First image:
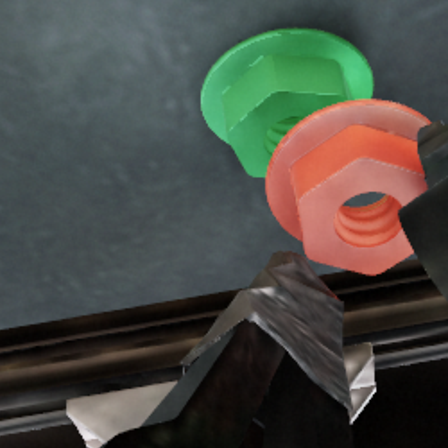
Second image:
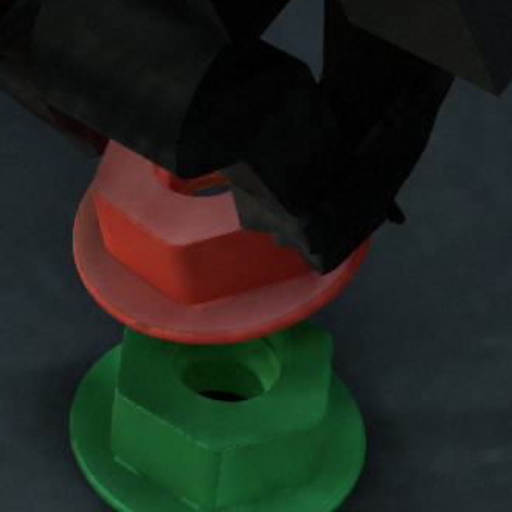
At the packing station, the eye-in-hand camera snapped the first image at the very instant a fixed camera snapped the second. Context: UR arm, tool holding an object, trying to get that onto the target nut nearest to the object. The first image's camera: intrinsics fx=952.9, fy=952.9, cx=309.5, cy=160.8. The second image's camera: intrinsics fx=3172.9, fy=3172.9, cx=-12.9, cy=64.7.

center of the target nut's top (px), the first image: [296, 139]
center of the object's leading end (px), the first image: [358, 176]
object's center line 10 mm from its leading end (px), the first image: [366, 210]
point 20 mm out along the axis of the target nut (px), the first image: [311, 222]
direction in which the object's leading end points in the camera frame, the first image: [-0.10, -0.58, 0.81]
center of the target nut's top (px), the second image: [226, 361]
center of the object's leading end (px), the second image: [223, 231]
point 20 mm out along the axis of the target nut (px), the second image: [242, 234]
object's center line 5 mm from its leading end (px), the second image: [217, 202]
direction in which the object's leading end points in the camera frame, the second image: [0.19, 0.70, 0.69]
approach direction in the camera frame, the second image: [-0.04, 0.75, 0.66]
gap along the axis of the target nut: 0.0107 m
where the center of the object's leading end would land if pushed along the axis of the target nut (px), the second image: [215, 297]
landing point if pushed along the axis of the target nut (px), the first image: [348, 134]

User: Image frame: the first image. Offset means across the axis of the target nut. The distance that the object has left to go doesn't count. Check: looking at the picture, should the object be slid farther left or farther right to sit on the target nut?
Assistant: Farther left

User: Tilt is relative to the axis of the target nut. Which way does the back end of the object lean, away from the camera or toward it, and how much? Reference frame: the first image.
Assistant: Toward the camera, 14 degrees.

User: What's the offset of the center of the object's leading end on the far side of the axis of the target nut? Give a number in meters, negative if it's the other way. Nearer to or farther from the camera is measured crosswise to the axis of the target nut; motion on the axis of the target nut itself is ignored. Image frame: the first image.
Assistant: 0.0017

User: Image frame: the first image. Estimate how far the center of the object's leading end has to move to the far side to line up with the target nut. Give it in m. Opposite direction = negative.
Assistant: -0.0017

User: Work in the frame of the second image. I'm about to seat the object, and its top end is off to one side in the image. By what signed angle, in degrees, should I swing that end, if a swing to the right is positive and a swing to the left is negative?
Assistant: 12°

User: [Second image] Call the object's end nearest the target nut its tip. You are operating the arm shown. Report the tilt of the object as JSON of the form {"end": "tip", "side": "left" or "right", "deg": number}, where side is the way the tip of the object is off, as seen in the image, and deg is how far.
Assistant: {"end": "tip", "side": "right", "deg": 12}
